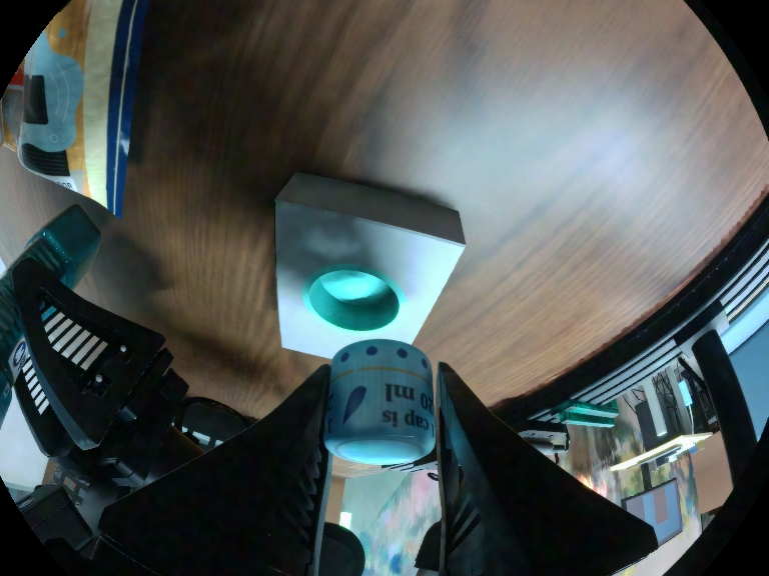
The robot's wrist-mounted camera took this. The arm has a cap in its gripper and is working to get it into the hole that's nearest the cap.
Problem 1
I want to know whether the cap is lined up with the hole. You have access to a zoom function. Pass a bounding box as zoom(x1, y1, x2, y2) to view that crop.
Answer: zoom(250, 140, 540, 430)
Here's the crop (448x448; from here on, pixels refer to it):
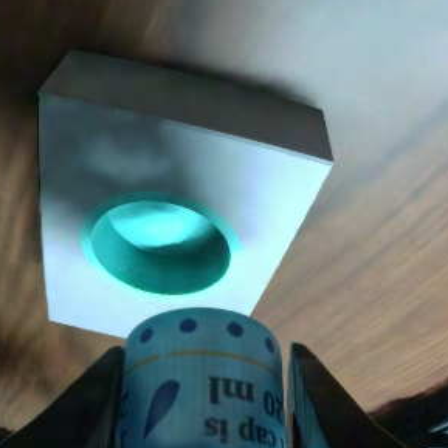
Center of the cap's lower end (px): (202, 352)
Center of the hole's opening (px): (159, 253)
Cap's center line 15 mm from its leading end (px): (200, 413)
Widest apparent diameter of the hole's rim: 140 px
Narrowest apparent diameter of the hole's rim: 91 px
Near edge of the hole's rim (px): (164, 202)
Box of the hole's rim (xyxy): [91, 201, 230, 294]
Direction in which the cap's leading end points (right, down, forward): [0.01, -0.65, 0.76]
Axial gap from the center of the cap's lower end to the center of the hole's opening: 29 mm
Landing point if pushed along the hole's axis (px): (212, 253)

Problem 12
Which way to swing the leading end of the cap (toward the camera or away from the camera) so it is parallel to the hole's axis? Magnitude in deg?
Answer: 6° toward

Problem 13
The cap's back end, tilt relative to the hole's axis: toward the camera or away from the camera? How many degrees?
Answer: 6° toward

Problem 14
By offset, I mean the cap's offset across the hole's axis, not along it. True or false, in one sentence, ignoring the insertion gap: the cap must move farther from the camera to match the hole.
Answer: True, it must move farther from the camera.

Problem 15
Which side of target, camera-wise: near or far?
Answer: Near.

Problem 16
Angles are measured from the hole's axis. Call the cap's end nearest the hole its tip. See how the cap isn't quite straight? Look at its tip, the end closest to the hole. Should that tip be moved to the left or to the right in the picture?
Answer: Right
